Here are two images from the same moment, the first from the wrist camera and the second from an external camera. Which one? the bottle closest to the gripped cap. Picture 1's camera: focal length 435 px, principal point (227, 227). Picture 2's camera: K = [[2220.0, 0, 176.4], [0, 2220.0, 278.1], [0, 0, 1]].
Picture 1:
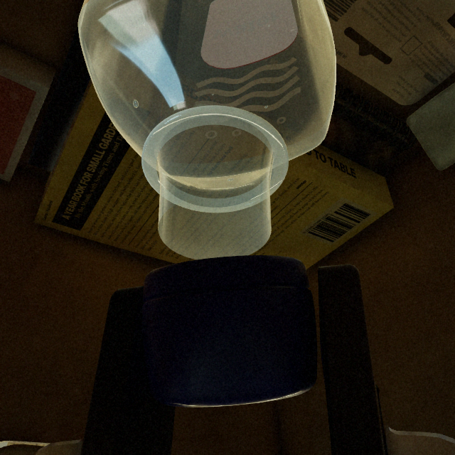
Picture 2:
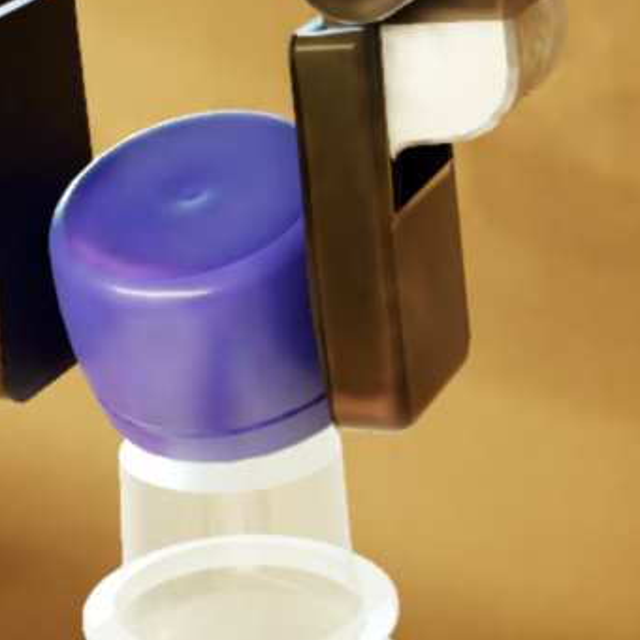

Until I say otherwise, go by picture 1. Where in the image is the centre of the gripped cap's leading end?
(224, 270)
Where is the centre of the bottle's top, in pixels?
(214, 232)
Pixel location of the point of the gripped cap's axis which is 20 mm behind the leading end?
(233, 382)
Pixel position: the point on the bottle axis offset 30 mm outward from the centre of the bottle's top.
(213, 383)
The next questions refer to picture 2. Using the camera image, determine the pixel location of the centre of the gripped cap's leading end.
(243, 362)
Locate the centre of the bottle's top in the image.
(230, 445)
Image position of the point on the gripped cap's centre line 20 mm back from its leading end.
(196, 209)
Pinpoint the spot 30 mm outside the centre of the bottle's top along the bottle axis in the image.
(211, 165)
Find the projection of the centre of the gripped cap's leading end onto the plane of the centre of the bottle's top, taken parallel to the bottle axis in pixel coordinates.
(248, 447)
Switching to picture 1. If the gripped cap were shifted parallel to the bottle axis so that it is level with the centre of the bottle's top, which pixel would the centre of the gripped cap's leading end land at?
(224, 230)
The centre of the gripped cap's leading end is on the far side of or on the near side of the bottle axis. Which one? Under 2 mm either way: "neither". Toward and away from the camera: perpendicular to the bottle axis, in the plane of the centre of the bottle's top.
neither
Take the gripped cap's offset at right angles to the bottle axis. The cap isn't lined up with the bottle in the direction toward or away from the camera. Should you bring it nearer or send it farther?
Farther
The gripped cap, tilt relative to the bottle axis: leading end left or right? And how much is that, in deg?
Left, 5°
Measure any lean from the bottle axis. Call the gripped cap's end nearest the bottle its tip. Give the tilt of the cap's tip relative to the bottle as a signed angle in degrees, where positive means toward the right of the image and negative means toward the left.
-5°
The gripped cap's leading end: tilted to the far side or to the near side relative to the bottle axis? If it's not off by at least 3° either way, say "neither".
Near side
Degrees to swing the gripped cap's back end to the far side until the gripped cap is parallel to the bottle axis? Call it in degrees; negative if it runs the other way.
-22
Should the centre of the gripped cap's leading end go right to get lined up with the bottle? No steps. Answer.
No
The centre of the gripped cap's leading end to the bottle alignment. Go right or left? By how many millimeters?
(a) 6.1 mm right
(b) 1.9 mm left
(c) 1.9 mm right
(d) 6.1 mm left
b
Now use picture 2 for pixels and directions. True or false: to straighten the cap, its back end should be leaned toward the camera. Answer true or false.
false
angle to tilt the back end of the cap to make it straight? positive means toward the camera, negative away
-20°
